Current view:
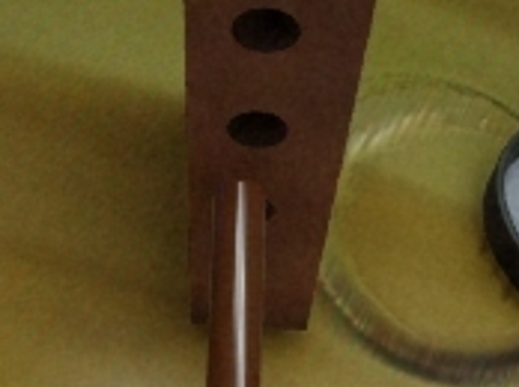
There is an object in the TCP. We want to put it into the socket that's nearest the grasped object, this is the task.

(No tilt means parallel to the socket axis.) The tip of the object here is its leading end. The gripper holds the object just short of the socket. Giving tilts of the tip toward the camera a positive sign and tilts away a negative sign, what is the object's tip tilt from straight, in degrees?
+8°
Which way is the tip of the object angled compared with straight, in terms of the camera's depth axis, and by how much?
Toward the camera, 8°
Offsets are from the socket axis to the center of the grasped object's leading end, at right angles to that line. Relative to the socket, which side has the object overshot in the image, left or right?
Left
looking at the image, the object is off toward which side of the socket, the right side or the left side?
the left side
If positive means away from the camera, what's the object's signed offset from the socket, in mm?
+2.6 mm
